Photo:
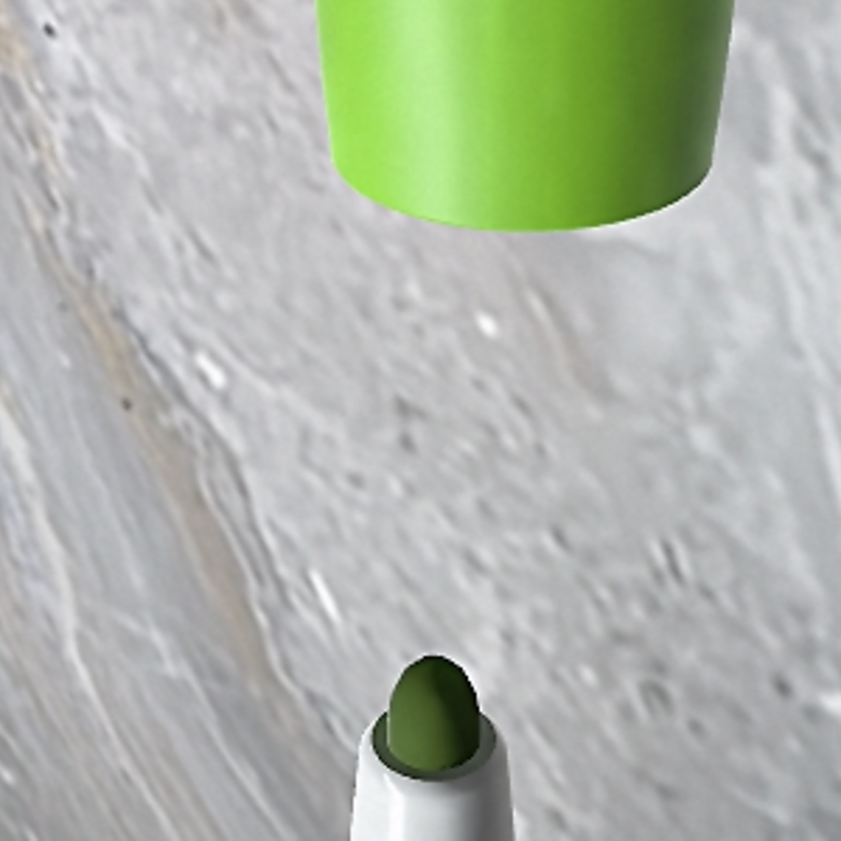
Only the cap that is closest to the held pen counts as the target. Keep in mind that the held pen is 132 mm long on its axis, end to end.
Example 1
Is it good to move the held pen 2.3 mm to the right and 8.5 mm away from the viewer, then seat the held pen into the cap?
No. Swing the held pen's rear end 2 degrees toward the viewer, pivoting on its leading end. Then make that move, and push it straight in.
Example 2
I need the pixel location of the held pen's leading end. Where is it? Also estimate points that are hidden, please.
[434, 661]
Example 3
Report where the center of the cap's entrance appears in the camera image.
[520, 151]
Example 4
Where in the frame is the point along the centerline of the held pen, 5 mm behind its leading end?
[433, 803]
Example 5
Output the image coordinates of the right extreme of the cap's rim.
[689, 152]
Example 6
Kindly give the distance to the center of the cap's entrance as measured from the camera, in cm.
6.1 cm
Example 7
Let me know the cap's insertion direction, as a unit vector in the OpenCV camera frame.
[-0.01, -0.92, -0.40]
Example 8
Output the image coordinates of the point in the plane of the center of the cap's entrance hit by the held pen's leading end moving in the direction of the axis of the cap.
[433, 286]
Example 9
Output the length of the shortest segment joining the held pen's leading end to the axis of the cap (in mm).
8.8 mm
